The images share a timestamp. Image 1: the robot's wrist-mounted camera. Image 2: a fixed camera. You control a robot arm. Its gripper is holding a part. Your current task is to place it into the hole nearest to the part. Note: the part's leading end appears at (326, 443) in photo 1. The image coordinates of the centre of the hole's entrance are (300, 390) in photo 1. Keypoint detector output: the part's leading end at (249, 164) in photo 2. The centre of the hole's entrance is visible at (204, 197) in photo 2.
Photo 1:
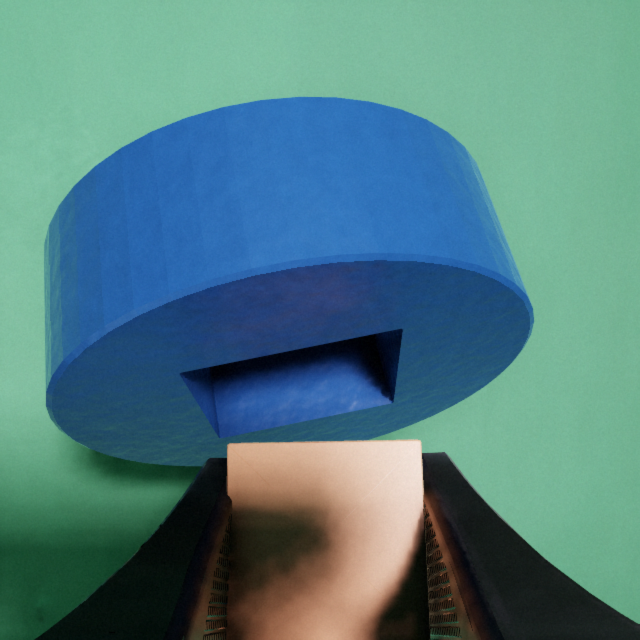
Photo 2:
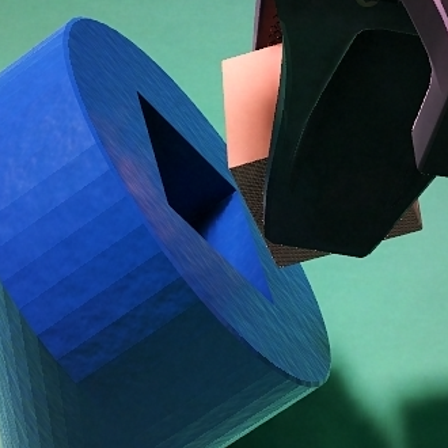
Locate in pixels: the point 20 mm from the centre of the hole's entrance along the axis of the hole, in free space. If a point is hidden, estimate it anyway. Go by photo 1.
(321, 498)
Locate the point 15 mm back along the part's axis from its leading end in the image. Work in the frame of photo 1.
(328, 531)
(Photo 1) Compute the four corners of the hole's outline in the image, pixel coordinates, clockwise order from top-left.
(178, 373), (403, 328), (393, 403), (219, 438)
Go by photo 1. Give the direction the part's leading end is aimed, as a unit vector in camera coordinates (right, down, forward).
[-0.02, -0.98, 0.20]
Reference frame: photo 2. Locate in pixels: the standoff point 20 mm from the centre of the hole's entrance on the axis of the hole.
(287, 140)
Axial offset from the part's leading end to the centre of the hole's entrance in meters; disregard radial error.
0.0103 m
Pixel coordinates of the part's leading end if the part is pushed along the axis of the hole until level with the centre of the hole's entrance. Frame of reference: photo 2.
(207, 193)
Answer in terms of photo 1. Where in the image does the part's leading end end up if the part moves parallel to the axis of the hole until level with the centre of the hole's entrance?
(315, 390)
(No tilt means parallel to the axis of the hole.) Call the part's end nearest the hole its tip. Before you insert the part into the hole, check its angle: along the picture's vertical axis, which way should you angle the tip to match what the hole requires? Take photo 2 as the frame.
Down
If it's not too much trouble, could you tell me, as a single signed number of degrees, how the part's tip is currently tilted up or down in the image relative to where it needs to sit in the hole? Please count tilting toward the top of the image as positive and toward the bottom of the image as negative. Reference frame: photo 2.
+18°
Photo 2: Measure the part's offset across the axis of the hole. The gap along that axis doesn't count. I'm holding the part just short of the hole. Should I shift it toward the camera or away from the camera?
I should shift it toward the camera.
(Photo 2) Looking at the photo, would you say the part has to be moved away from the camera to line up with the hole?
No
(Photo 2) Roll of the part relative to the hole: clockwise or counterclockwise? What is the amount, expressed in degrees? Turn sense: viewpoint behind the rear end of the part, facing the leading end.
Counterclockwise, 1°
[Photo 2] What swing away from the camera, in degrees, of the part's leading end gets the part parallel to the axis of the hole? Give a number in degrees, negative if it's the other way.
1
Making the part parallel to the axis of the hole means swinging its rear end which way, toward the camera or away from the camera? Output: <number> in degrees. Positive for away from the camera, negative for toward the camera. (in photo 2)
-1
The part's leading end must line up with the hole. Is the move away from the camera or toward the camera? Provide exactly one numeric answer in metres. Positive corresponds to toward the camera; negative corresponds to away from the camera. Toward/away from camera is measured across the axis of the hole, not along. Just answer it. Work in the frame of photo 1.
0.0018
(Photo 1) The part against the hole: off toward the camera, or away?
away
